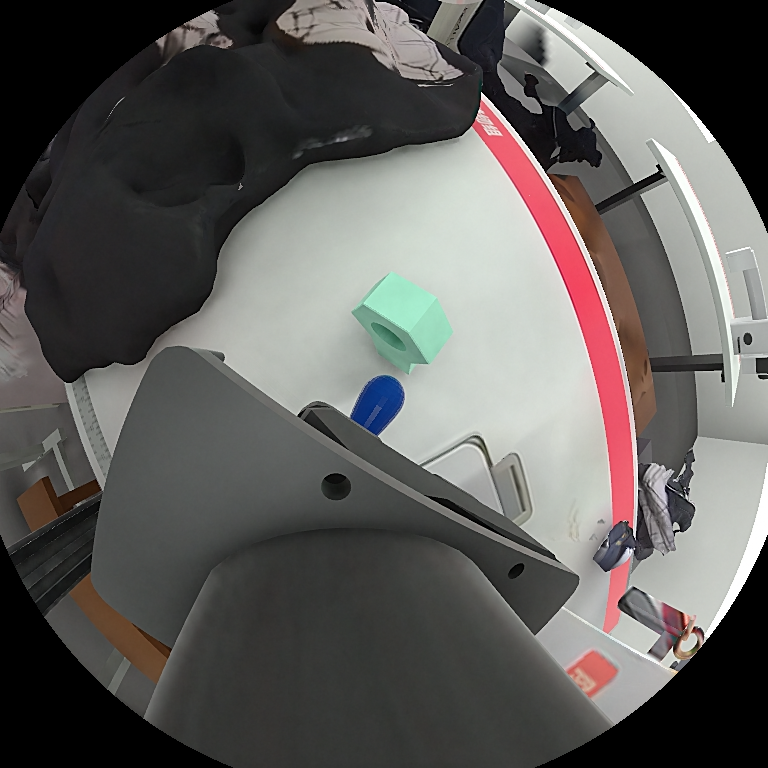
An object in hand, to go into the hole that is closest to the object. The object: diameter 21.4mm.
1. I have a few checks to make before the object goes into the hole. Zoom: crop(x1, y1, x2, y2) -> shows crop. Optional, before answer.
crop(350, 280, 530, 460)
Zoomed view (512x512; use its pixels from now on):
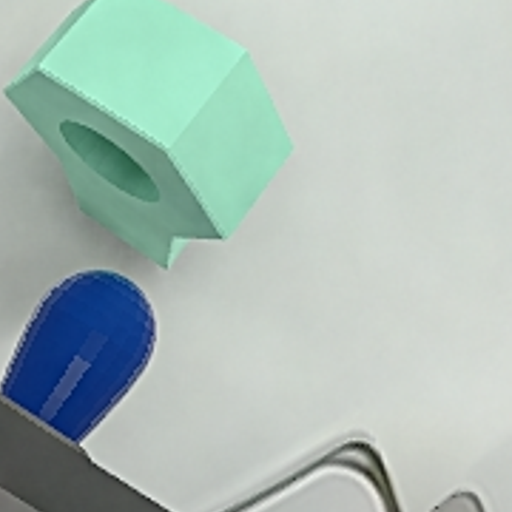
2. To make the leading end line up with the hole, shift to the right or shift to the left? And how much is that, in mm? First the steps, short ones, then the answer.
Leading end at (127, 279), hole at (109, 162)
Gap along the axis ≈ 15.5 mm
Pushed straight in, it lands at (180, 210)
Its miss has a component of 85.8 px to the right
Scale that way ≈ 5.65 px/mm
Offset = 85.8 / 5.65 = 15.2 mm
So: 15.2 mm left
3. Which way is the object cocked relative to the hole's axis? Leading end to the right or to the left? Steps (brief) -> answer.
Leading end at (127, 279)
20 mm back along its center line: (64, 378)
If it were straight, that would be at (56, 372)
The difference has a component of 9.4 px to the right
At about 5.92 px/mm, that's 9.4 / 5.92 = 1.6 mm
Its rear end leans asin(1.6 / 20) = 5° that way, so its leading end points to the left
So: left
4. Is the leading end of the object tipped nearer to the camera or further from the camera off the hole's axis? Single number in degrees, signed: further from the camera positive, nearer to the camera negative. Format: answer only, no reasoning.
1
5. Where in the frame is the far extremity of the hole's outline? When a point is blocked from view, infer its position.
(101, 176)
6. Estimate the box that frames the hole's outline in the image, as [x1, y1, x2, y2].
[59, 120, 159, 202]
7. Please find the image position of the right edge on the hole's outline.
(158, 200)
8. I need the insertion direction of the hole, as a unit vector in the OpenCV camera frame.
[0.60, -0.79, 0.13]
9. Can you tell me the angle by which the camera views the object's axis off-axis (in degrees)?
80
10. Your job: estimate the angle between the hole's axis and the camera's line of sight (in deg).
74
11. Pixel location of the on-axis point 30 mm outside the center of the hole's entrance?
(5, 294)
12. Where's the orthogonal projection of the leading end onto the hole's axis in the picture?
(56, 229)
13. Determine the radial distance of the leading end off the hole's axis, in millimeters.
15.6
